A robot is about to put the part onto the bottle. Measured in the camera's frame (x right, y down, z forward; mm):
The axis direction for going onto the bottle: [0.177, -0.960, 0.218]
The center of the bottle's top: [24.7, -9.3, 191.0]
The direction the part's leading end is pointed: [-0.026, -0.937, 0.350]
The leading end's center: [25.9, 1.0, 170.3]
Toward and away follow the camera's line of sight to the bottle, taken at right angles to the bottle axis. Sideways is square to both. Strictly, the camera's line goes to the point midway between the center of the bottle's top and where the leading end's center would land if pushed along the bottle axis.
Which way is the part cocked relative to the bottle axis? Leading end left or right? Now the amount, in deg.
Left, 12.3°
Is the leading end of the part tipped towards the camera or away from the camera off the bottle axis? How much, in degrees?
Away, 6.7°
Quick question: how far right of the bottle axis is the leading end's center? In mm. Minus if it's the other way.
5.5
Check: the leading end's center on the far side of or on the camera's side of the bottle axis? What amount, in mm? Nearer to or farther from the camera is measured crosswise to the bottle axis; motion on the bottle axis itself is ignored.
Camera's side, 17.5 mm
